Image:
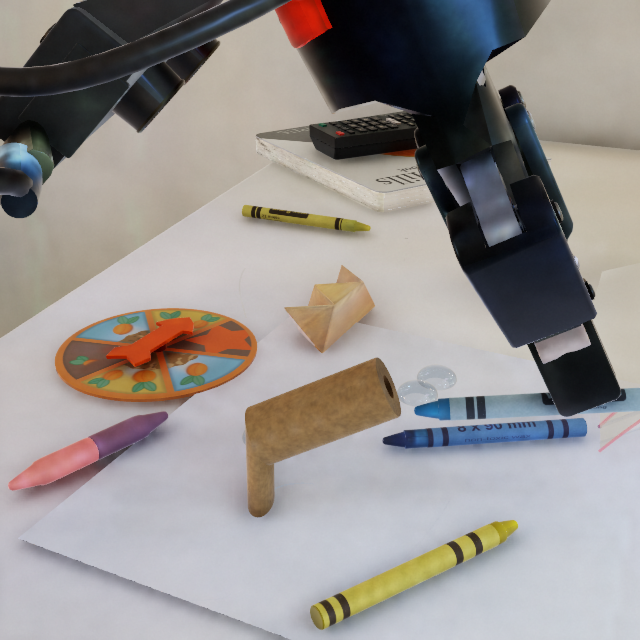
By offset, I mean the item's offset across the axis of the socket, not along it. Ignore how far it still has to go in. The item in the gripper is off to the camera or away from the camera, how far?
Away from the camera, 3.4 mm.
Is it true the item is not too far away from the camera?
No
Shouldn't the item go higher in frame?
Yes
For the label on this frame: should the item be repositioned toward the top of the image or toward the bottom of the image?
Top
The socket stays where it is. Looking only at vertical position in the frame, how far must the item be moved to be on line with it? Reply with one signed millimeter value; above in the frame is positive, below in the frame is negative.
+11.1 mm
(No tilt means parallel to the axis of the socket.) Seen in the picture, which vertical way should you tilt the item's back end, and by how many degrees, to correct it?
Up, 17°
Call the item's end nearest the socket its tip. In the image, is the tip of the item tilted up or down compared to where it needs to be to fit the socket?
up
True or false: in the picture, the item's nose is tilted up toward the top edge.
True
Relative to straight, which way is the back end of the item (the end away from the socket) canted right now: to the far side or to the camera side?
Far side
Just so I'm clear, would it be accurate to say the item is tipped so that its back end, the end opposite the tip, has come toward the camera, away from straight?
No
